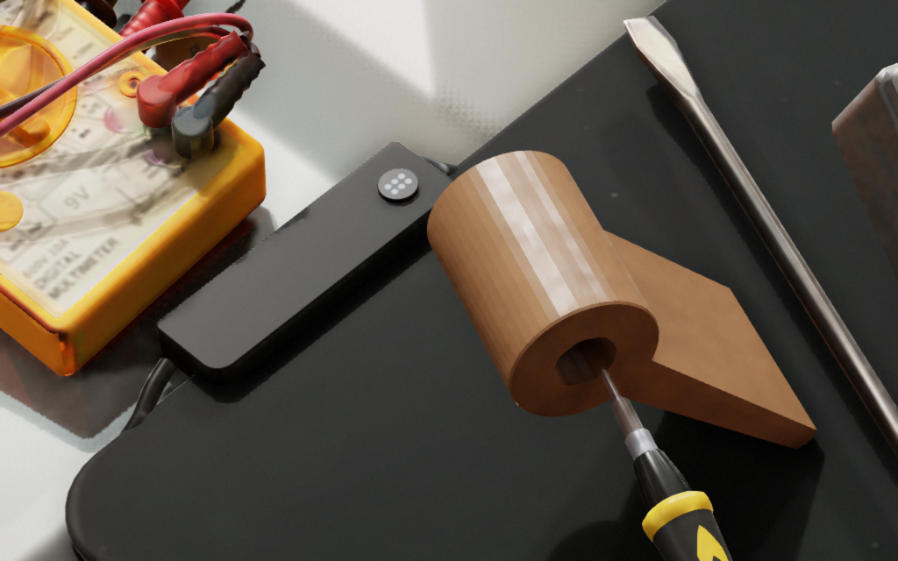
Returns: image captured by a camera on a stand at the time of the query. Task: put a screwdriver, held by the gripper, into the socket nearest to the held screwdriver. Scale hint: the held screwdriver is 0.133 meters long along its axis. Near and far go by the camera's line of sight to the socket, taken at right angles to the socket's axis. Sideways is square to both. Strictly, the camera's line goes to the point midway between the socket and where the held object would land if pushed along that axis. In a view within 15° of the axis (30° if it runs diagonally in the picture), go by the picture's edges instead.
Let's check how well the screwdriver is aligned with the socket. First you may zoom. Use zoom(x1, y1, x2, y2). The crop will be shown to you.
zoom(510, 300, 690, 480)
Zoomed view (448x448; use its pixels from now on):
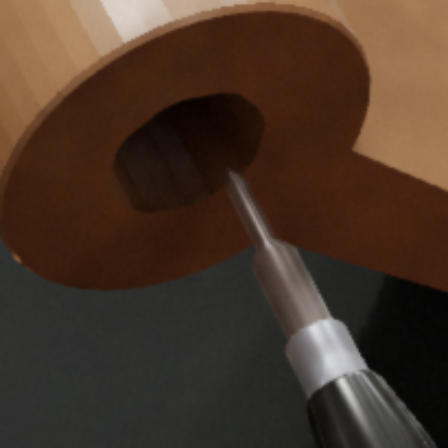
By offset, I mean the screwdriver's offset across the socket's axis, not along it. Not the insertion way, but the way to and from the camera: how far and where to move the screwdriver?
3.2 mm closer to the camera
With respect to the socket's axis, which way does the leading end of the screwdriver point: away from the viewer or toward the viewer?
toward
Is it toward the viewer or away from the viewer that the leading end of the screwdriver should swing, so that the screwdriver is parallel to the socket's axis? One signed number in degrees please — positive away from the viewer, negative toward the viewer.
11
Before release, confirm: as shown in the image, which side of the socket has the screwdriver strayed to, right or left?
Right
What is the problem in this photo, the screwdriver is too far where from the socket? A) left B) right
B
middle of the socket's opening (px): [187, 153]
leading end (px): [227, 167]
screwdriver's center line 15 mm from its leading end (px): [305, 319]
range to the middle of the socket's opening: 59.8 cm
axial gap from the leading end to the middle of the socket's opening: 0.9 mm
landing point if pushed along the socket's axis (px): [222, 159]
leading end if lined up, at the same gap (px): [191, 161]
